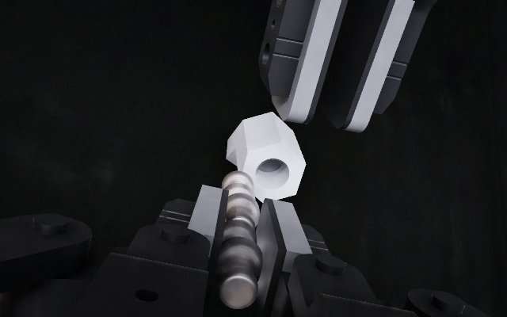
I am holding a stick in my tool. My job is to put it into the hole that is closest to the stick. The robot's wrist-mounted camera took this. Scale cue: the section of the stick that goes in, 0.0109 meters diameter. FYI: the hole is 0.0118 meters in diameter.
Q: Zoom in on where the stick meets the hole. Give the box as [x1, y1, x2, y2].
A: [180, 140, 330, 290]
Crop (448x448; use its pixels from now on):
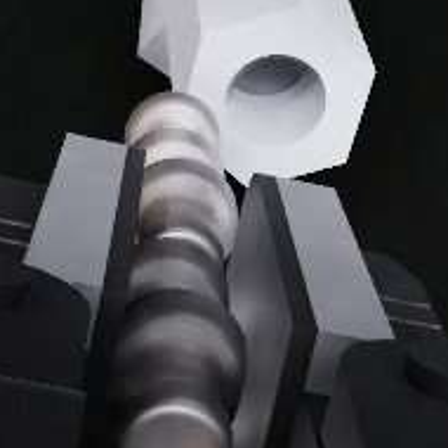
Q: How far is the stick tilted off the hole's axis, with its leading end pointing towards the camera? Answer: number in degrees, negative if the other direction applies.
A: -12
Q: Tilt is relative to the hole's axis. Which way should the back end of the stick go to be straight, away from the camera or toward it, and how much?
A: Away from the camera, 12 degrees.
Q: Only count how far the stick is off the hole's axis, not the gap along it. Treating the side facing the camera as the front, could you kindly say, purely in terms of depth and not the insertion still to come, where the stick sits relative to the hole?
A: Behind it
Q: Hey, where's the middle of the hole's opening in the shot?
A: x=275, y=101
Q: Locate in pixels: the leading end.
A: x=172, y=136
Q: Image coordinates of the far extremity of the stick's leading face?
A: x=180, y=182
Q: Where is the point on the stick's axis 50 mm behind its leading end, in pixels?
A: x=171, y=294
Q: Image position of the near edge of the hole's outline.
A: x=269, y=54
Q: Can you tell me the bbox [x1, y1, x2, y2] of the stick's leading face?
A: [124, 90, 220, 183]
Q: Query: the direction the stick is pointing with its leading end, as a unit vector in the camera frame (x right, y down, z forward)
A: [-0.03, -0.20, 0.98]
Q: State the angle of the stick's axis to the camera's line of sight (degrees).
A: 15°
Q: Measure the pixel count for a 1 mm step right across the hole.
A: 8.6
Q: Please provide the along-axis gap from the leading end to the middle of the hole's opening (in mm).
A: 3 mm
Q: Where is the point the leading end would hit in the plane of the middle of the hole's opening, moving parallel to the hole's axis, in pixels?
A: x=171, y=125
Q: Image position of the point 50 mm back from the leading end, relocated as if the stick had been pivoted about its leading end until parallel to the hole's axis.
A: x=195, y=406
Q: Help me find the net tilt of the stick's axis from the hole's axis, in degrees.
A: 12°
